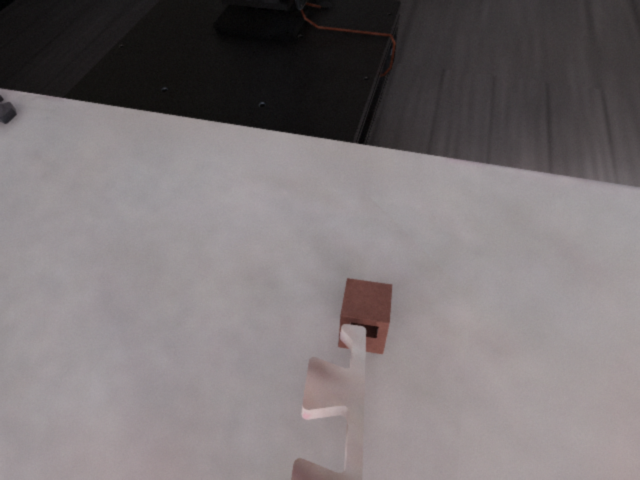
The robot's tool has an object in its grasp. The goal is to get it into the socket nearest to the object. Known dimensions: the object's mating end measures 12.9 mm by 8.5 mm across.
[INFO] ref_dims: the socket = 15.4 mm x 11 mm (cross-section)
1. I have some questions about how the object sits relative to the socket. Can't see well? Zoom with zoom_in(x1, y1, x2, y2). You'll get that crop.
zoom_in(290, 260, 440, 410)
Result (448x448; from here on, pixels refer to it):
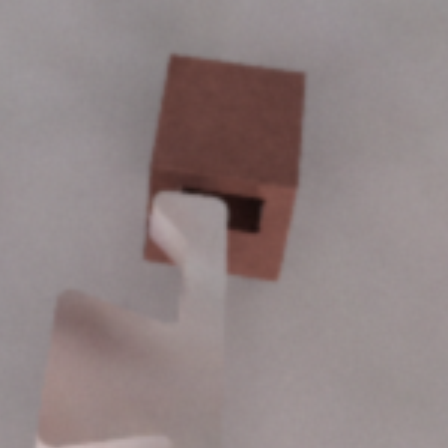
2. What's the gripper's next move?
Tilt the object's back end 4° to the left and 3° away from the viewer, pivoting on its leading end. Turn it 3° anticlockwise, as seen from its back end. Shift the object 5.7 mm to the right and 7.9 mm away from the viewer. Then push it straight in.
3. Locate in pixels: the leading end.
(187, 209)
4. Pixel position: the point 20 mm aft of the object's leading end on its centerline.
(182, 306)
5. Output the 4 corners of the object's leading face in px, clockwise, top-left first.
(155, 189), (226, 198), (219, 228), (150, 219)
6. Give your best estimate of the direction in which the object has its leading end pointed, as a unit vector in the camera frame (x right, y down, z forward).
[0.10, -0.63, 0.77]
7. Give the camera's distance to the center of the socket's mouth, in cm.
23.3 cm
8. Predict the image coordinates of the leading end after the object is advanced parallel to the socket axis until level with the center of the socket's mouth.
(192, 179)
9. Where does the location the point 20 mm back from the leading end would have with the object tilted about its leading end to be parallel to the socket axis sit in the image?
(173, 309)
